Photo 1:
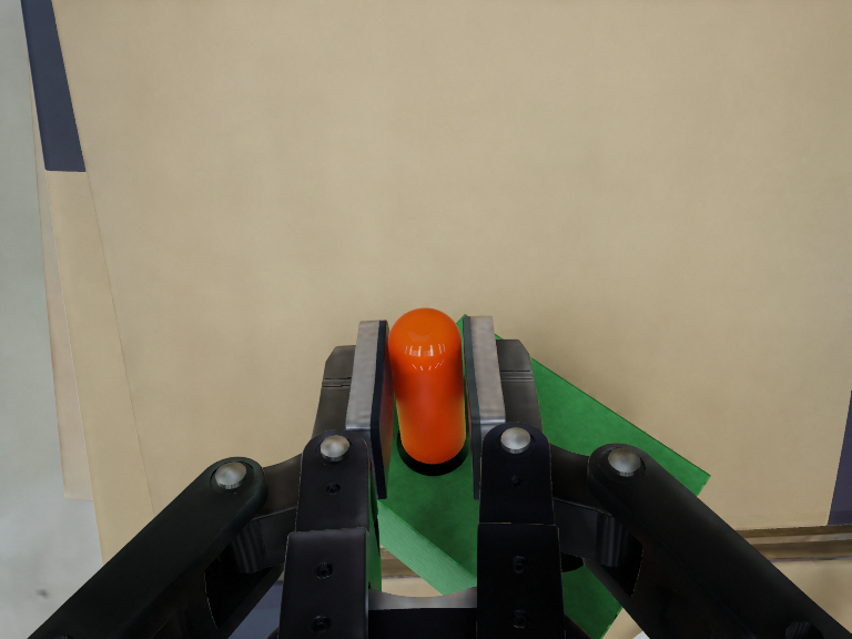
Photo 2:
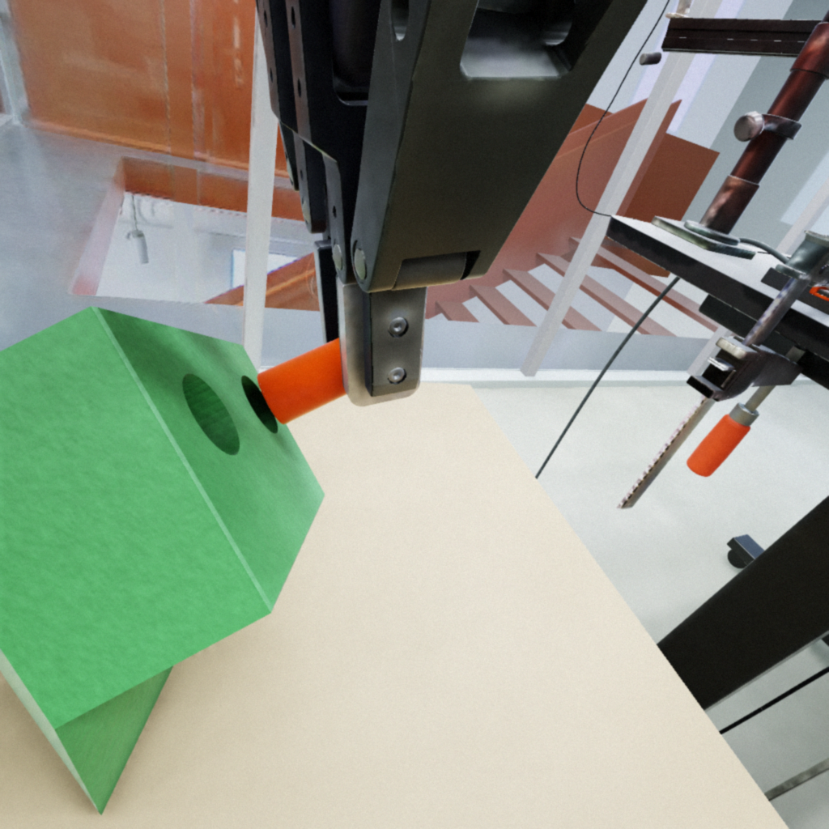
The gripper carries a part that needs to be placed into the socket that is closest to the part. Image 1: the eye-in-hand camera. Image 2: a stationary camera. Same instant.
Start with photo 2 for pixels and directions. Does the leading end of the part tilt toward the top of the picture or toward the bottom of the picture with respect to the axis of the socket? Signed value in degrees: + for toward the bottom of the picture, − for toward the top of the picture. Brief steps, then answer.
Leading end at [270, 399]
20 mm back along its center line: [332, 371]
If it were straight, that would be at [330, 368]
The difference has a component of 2.9 px toward the bottom of the picture
At about 3.4 px/mm, that's 2.9 / 3.4 = 0.9 mm
Its tail end leans asin(0.9 / 20) = 3° that way, so its leading end points toward the top of the picture
=> -3
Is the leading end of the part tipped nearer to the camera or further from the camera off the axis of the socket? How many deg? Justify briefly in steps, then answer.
If it were straight, the part would be seen about 77° from end-on
It's seen about 81° from end-on
Its tail end leans 81 - 77 = 4° further from the camera, so its leading end points nearer to the camera
=> Nearer, 4 degrees
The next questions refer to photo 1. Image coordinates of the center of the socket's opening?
[433, 440]
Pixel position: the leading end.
[433, 435]
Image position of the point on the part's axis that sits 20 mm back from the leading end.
[429, 395]
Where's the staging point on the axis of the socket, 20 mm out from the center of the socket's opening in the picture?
[431, 406]
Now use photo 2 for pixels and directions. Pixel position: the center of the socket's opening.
[260, 404]
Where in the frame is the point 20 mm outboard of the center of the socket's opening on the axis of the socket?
[320, 373]
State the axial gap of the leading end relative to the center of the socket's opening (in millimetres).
3.2 mm
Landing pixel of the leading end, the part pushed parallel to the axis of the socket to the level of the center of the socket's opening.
[260, 404]
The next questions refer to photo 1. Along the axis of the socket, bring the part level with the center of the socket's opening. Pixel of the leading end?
[433, 440]
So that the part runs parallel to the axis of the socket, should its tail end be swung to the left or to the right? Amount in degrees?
Right, 1 degree
